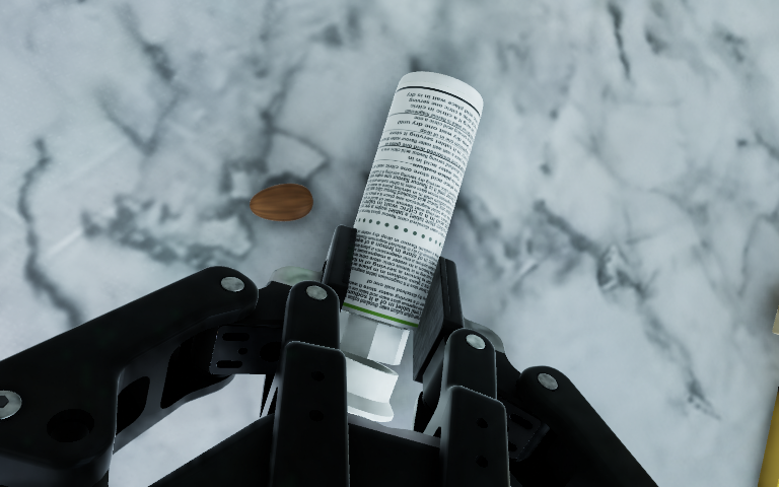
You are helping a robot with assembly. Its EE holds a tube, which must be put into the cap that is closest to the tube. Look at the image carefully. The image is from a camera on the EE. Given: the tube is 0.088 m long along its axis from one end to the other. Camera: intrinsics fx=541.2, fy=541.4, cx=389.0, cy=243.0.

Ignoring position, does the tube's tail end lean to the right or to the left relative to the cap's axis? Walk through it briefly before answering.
Leading end at [363, 353]
50 mm back along its center line: [409, 201]
If it were straight, that would be at [424, 207]
The difference has a component of 16.8 px to the left
At about 3.13 px/mm, that's 16.8 / 3.13 = 5.4 mm
Its tail end leans asin(5.4 / 50) = 6° that way, so its leading end points to the right
Answer: left

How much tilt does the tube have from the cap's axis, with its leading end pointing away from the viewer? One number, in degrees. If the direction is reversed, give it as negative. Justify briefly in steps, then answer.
If it were straight, the tube would be seen about 85° from end-on
It's seen about 84° from end-on
Its tail end leans 85 - 84 = 1° toward the viewer, so its leading end points away from the viewer
Answer: +1
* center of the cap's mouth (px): [355, 356]
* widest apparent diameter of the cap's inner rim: 81 px
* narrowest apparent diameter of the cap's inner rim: 8 px
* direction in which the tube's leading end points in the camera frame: [-0.29, 0.95, -0.11]
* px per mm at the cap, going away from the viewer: 0.3
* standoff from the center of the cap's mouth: 1.6 mm
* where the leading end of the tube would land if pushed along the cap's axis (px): [361, 358]
